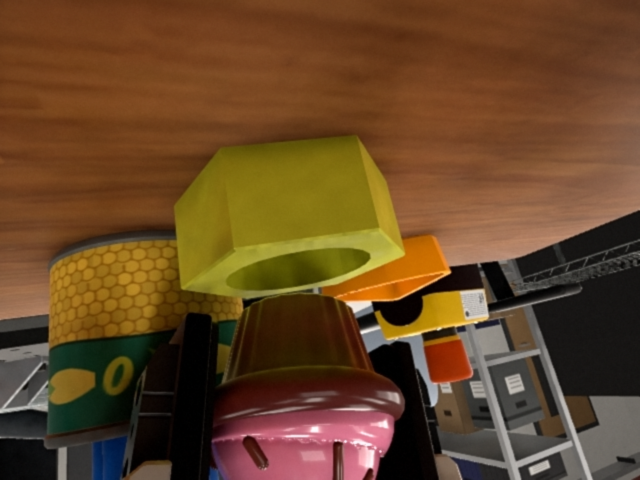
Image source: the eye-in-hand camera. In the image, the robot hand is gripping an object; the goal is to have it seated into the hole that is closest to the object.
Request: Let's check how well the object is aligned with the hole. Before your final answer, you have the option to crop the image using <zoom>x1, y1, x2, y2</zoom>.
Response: <zoom>50, 90, 430, 470</zoom>
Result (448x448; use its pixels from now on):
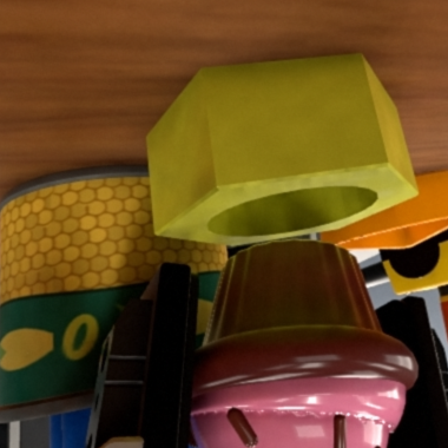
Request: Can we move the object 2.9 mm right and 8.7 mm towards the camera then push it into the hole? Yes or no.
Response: No. Tilt the object's tail end 6 degrees right and 16 degrees away from the camera, pivoting on its leading end. Then make that move, and guide it straight in.
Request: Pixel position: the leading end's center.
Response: (290, 267)
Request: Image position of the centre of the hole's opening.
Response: (294, 214)
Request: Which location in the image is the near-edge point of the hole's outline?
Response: (291, 190)
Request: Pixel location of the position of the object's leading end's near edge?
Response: (287, 237)
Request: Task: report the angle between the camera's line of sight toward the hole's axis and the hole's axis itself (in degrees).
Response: 77 degrees
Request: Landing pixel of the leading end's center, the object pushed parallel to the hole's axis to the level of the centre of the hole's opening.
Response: (283, 224)
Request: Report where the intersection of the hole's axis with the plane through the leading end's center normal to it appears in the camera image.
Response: (302, 260)
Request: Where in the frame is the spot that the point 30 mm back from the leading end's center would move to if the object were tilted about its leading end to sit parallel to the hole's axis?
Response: (313, 399)
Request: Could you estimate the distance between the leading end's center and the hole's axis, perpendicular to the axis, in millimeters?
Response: 9.2 mm
